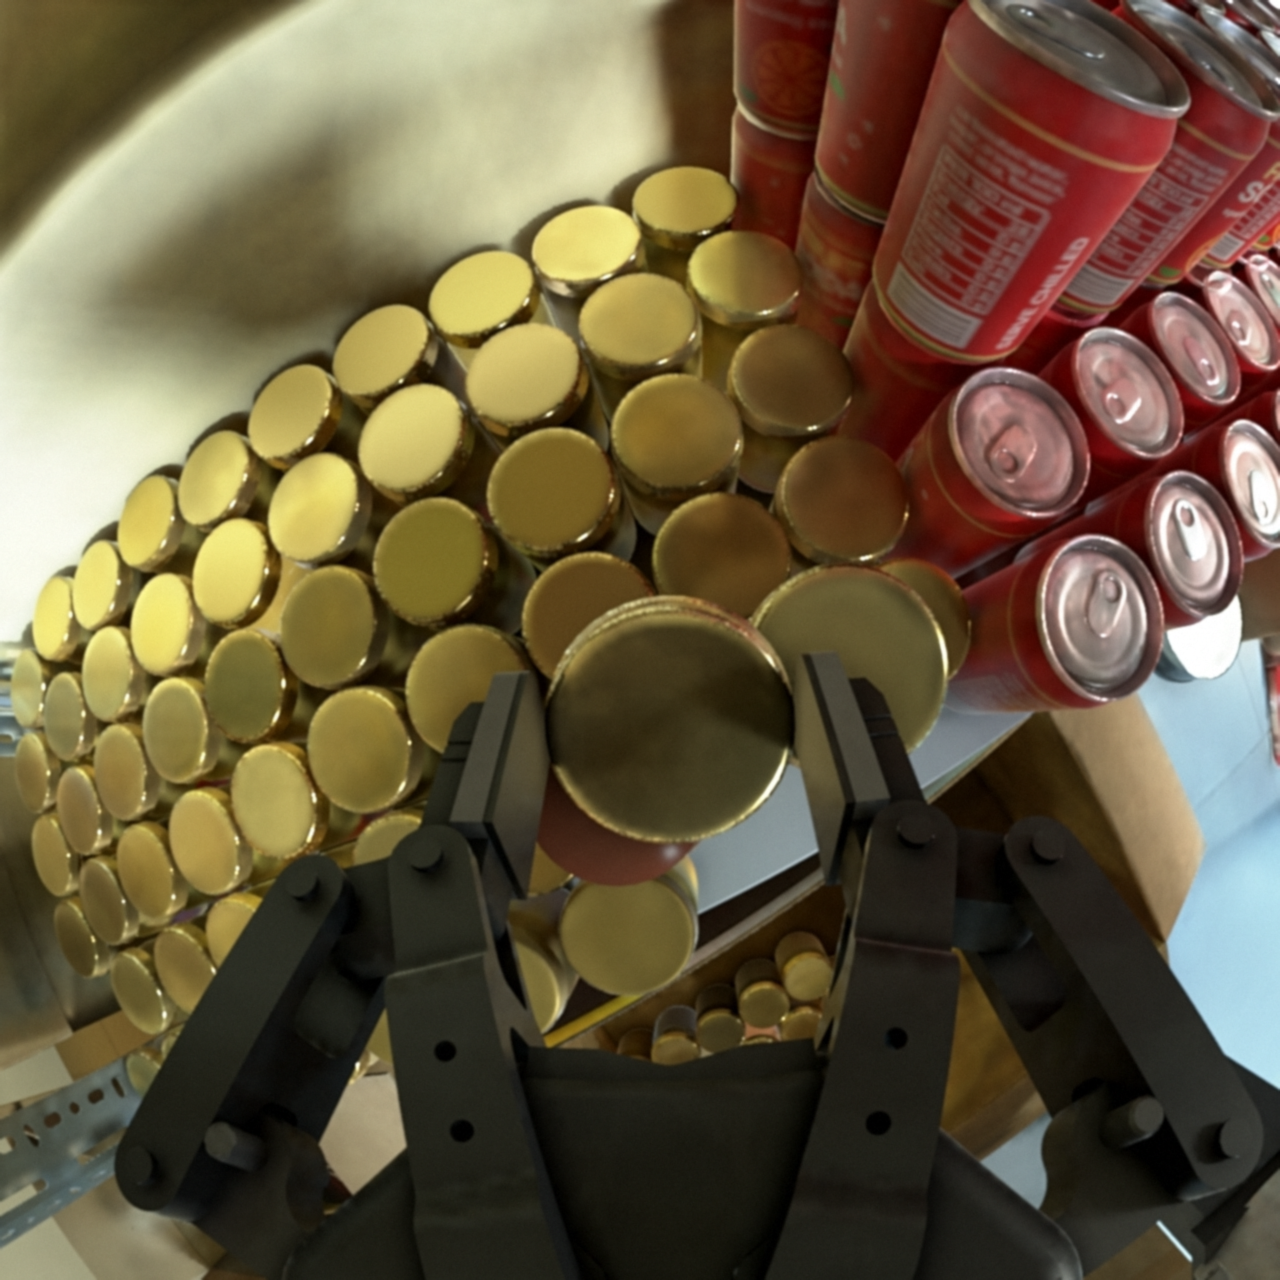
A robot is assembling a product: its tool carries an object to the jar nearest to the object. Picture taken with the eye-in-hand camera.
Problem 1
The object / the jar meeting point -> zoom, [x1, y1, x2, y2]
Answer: [390, 460, 1000, 1070]
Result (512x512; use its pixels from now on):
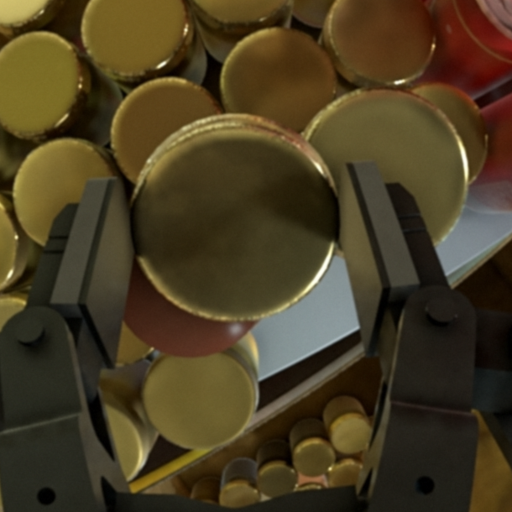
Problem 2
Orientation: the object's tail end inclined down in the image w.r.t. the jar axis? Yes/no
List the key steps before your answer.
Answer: Leading end at (235, 216)
10 mm back along its center line: (235, 230)
If it were straight, that would be at (233, 217)
The difference has a component of 13.0 px down in the image
At about 4.35 px/mm, that's 13.0 / 4.35 = 3.0 mm
Its tail end leans asin(3.0 / 10) = 17° that way, so its leading end points up in the image
=> Yes
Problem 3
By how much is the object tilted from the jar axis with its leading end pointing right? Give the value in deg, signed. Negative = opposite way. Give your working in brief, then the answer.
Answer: Leading end at (235, 216)
10 mm back along its center line: (235, 230)
If it were straight, that would be at (233, 217)
The difference has a component of 1.7 px right
At about 4.35 px/mm, that's 1.7 / 4.35 = 0.4 mm
Its tail end leans asin(0.4 / 10) = 2° that way, so its leading end points left
=> -2
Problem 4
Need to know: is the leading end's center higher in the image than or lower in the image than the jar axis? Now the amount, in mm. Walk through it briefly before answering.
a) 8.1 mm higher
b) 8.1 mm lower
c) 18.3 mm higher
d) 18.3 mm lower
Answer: Leading end at (235, 216), jar at (187, 282)
Gap along the axis ≈ 10.9 mm
Pushed straight on, it lands at (237, 215)
Its miss has a component of 67.2 px up in the image
Scale that way ≈ 3.68 px/mm
Offset = 67.2 / 3.68 = 18.3 mm
=> c
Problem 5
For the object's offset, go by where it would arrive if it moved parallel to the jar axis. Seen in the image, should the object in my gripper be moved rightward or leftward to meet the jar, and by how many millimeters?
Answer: Leftward, 13.6 mm
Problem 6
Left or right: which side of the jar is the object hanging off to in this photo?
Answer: right
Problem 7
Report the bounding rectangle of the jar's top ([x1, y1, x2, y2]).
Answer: [111, 204, 266, 357]
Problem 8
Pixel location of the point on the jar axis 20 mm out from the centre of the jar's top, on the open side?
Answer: (175, 294)
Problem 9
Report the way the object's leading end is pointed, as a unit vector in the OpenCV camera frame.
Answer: [0.05, -0.20, 0.98]
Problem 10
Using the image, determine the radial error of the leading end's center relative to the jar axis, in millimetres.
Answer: 22.8 mm
